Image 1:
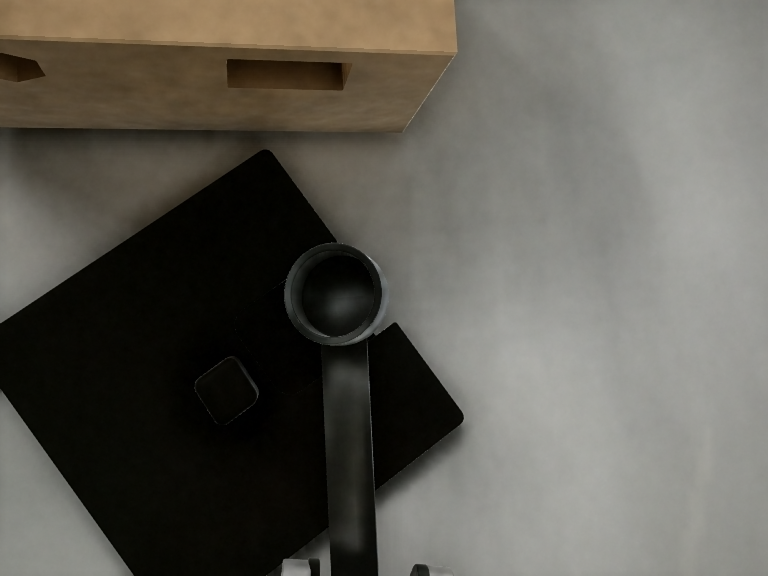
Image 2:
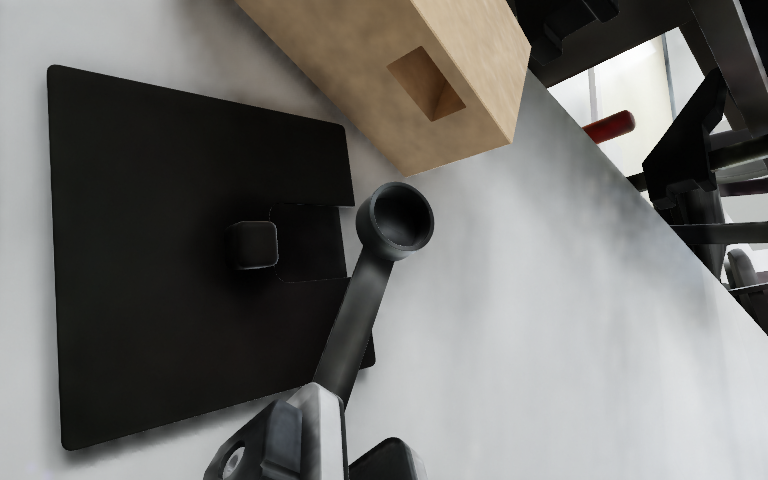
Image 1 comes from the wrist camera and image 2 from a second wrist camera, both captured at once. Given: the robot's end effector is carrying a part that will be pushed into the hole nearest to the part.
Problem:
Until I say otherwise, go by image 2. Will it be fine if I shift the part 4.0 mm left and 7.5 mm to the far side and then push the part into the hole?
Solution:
Not yet. That move goes the wrong way. Turn the part 21° clockwise, as seen from its tail end. Shift the part 4.0 mm left and 7.5 mm to the near side. Then push it straight in.
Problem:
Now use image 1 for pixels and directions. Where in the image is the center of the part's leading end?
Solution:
(334, 246)
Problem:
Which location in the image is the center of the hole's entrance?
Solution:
(288, 75)
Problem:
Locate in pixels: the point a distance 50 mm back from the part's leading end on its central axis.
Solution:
(350, 514)
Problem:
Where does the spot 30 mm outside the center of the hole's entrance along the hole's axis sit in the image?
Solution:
(294, 231)
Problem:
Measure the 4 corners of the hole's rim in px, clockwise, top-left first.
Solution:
(226, 58), (353, 63), (342, 90), (227, 87)
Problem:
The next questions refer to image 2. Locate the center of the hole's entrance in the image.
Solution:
(426, 87)
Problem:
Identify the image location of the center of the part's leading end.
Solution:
(404, 192)
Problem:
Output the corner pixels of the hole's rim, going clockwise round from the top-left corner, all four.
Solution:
(385, 66), (421, 45), (466, 107), (431, 122)
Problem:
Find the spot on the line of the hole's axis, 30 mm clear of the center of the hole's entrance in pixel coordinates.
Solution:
(398, 164)
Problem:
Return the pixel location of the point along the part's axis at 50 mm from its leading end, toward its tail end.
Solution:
(342, 378)
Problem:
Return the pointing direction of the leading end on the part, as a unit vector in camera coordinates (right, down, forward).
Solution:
[0.28, -0.83, 0.47]
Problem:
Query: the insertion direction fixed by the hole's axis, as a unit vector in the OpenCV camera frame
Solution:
[0.29, -0.83, 0.48]
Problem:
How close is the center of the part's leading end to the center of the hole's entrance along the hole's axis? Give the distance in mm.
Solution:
32.2 mm
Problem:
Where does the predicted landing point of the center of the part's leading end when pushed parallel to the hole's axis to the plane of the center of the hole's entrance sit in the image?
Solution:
(432, 110)
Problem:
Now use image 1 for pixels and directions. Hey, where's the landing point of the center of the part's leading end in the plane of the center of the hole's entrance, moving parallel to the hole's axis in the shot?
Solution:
(327, 83)
